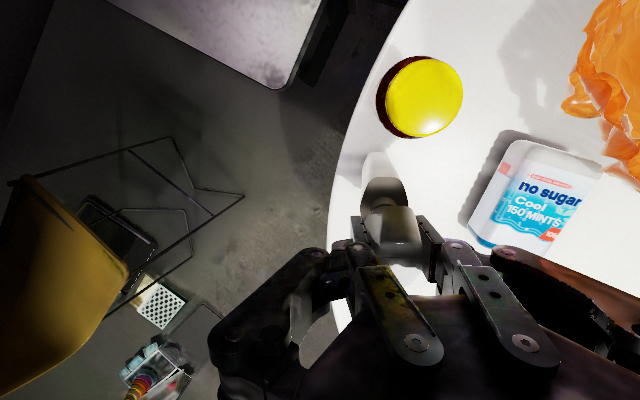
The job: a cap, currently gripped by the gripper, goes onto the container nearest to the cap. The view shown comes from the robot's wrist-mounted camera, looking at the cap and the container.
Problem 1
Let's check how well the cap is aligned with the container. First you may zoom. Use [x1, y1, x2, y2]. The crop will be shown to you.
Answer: [340, 180, 460, 300]
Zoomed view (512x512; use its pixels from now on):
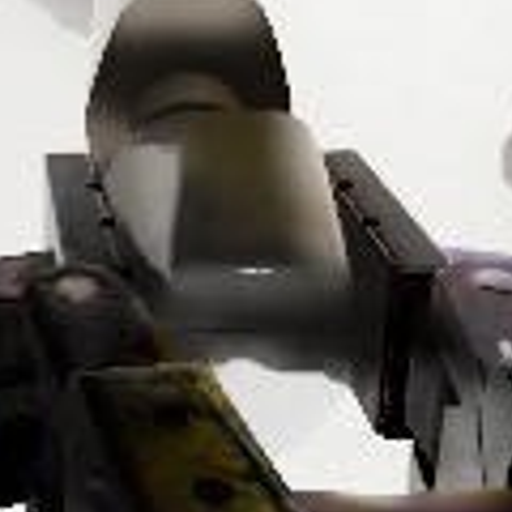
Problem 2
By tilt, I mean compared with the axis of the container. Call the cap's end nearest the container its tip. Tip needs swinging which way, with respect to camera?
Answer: Away from the camera.
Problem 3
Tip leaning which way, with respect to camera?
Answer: Toward the camera.
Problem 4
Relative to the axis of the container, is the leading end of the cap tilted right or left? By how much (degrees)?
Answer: 1° left
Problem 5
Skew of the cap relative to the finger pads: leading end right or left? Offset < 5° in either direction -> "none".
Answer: none
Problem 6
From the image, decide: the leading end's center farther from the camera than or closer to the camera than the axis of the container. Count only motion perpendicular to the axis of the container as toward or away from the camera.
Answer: Farther
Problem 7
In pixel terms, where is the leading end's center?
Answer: (205, 225)
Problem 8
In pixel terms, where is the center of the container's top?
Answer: (195, 157)
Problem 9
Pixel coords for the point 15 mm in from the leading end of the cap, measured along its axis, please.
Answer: (225, 321)
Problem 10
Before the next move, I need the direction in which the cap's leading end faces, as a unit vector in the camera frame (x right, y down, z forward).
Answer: [0.01, -0.71, 0.70]
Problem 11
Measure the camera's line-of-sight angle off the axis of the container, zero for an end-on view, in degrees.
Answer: 24
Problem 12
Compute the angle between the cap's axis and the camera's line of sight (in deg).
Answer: 53
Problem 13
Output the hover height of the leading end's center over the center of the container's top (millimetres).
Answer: 19
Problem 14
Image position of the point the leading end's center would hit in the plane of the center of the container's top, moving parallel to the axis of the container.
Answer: (195, 169)
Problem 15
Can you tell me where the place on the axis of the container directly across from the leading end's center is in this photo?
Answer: (206, 212)
